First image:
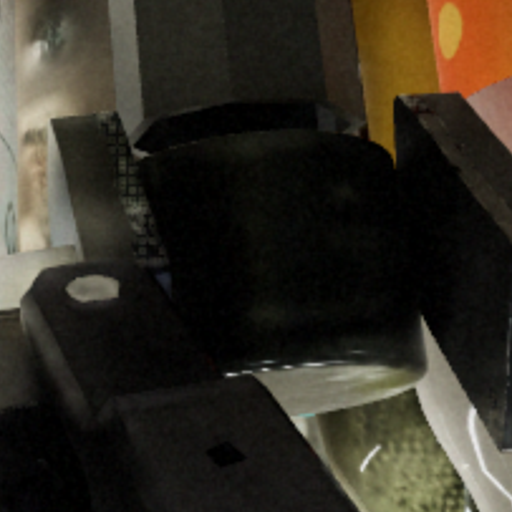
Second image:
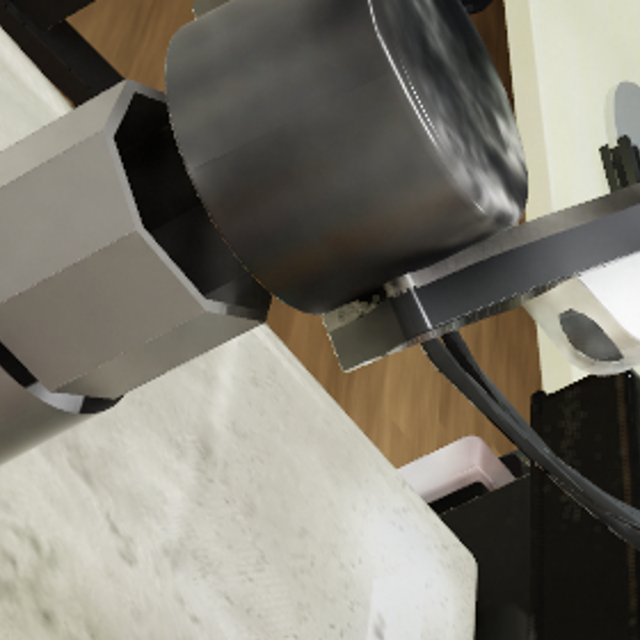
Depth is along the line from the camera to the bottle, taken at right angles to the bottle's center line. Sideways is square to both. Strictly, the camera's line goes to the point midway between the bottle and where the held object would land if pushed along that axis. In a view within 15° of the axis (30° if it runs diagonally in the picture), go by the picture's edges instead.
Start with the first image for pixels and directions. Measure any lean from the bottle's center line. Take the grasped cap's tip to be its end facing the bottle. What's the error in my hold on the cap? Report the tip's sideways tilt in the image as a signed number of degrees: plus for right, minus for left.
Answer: -3°
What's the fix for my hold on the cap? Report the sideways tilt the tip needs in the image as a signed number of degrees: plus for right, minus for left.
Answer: 3°
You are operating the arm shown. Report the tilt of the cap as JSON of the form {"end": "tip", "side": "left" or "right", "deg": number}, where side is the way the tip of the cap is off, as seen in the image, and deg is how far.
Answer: {"end": "tip", "side": "left", "deg": 3}
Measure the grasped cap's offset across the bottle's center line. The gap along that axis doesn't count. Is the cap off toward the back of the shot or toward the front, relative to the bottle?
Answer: Toward the front
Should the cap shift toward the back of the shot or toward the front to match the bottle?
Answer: Toward the back
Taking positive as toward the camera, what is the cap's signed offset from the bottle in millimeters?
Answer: +3.7 mm
